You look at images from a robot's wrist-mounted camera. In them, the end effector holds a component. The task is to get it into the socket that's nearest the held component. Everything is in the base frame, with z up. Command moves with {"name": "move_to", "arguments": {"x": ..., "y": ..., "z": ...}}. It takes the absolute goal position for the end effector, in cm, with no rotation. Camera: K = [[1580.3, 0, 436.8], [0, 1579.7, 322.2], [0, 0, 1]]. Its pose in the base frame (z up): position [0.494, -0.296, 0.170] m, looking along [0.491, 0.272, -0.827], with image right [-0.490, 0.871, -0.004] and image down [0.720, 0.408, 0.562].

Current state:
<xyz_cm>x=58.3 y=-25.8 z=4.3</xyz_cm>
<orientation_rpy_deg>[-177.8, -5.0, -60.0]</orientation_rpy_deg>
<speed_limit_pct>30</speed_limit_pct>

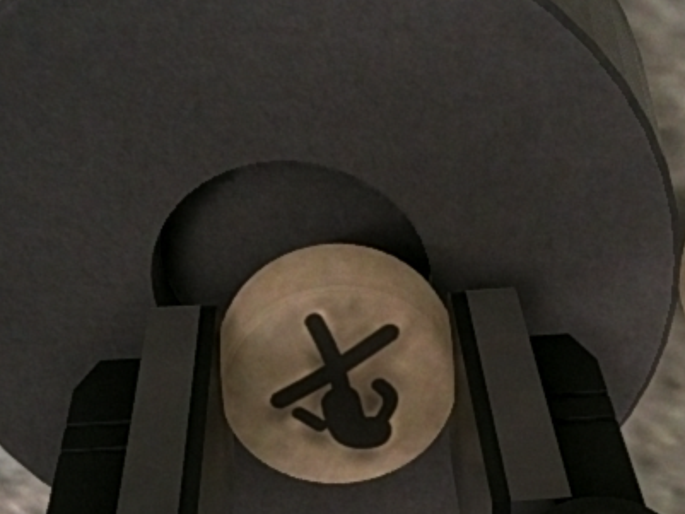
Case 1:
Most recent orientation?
[-177.8, -5.0, -60.0]

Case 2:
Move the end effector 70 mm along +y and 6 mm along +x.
{"name": "move_to", "arguments": {"x": 58.9, "y": -18.8, "z": 4.3}}

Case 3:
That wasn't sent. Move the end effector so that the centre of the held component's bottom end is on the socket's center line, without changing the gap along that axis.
{"name": "move_to", "arguments": {"x": 58.2, "y": -26.4, "z": 4.3}}
